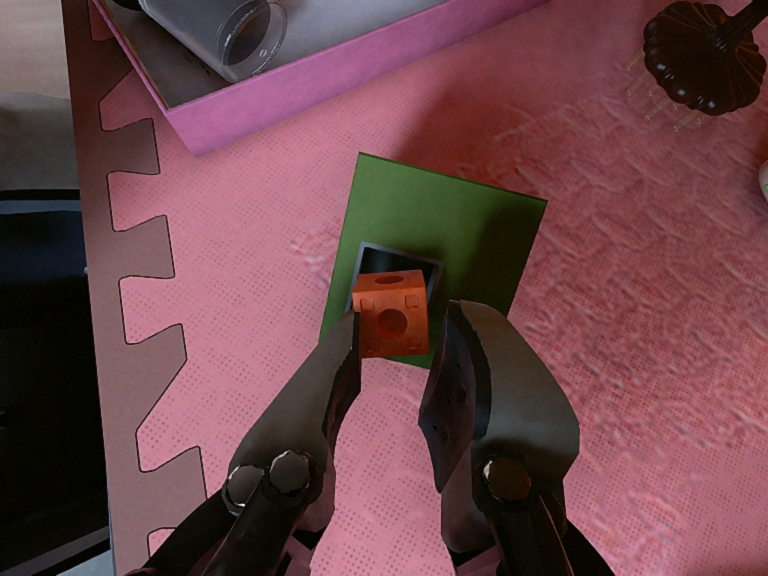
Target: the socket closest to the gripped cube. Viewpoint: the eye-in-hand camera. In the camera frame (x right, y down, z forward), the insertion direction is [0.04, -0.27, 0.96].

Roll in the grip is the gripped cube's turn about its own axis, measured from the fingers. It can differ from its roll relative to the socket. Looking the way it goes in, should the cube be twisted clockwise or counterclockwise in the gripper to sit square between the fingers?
It should be twisted clockwise in the gripper.
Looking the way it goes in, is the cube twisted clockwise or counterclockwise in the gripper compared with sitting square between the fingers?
It's twisted counterclockwise in the gripper.
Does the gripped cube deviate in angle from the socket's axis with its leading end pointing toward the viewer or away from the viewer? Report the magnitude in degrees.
Toward, 1°
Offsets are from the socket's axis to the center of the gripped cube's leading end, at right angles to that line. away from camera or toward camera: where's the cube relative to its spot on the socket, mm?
away from camera, 3.1 mm
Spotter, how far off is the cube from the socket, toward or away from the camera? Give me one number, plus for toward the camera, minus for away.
-3.1 mm
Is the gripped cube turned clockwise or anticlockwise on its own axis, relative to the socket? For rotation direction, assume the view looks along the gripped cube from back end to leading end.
Anticlockwise
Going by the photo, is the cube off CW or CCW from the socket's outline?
It's off 19° CCW.
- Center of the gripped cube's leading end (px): [392, 301]
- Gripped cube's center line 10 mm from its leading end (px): [392, 311]
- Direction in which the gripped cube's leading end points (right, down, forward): [0.04, -0.27, 0.96]
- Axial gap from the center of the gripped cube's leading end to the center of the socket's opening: 0.7 mm
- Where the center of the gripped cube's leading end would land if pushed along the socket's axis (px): [392, 300]
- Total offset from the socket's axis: 3.1 mm
